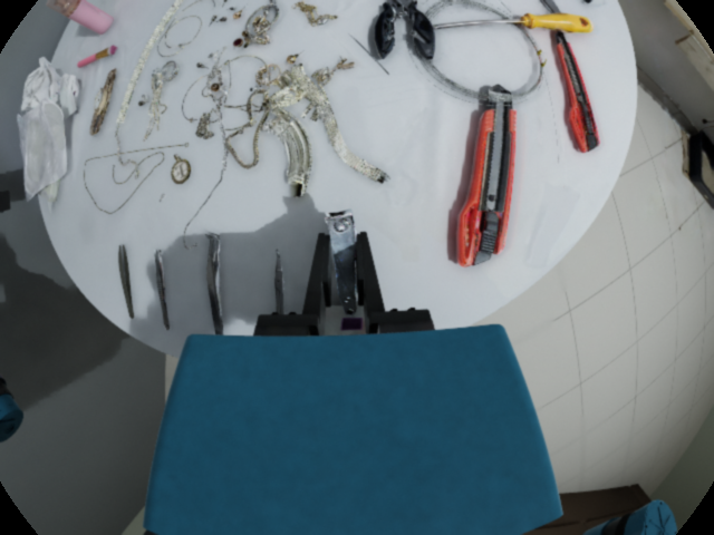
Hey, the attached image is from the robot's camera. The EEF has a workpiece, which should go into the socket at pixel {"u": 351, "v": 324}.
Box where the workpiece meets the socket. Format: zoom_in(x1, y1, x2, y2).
zoom_in(280, 240, 400, 360)
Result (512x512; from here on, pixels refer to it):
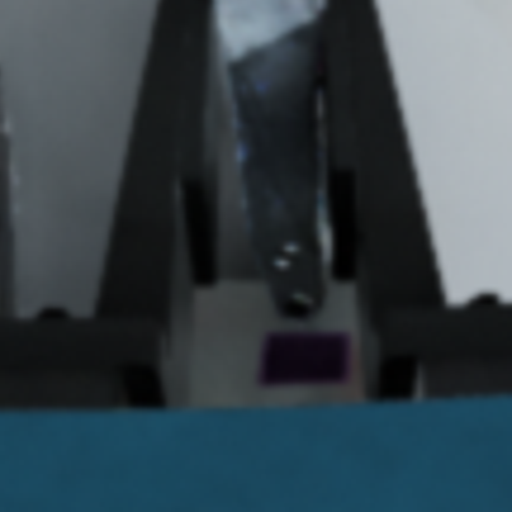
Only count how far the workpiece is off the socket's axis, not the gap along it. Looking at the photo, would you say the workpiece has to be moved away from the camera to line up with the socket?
No
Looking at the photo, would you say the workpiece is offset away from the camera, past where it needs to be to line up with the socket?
Yes
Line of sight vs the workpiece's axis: 51 degrees
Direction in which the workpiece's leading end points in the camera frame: [0.06, 0.87, 0.49]
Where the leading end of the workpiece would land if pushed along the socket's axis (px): (298, 317)
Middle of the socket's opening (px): (305, 359)
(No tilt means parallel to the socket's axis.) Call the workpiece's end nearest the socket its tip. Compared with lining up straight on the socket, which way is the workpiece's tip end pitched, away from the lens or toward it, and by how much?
Toward the lens, 7°
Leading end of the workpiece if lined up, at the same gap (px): (305, 355)
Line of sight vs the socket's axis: 42 degrees
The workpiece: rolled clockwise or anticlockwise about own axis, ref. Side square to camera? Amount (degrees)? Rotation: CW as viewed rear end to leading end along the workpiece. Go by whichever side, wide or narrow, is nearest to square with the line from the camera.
2 degrees clockwise
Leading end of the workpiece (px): (298, 313)
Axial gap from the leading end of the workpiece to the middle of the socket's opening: 1.0 mm
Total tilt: 7 degrees
